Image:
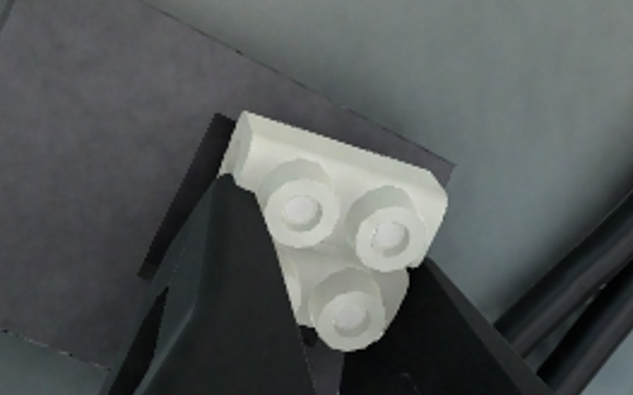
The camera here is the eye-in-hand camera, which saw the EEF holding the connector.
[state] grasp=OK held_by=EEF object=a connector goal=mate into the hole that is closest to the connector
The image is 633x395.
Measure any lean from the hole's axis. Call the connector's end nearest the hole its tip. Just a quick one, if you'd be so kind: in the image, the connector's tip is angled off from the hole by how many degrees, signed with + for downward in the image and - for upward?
-13°
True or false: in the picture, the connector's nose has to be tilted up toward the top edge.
False
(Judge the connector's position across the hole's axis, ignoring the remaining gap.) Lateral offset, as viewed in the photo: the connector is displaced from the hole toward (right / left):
Right
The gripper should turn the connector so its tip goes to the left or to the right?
So the tip goes to the left.
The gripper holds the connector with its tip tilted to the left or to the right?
The tip is tilted to the right.
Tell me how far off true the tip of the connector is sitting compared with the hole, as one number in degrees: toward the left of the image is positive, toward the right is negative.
-3°
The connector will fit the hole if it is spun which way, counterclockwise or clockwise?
clockwise
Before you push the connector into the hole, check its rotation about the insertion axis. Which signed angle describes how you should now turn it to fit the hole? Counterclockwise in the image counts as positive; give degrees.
-8°
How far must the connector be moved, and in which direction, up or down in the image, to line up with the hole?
3.5 mm down
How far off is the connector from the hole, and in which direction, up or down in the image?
3.5 mm up
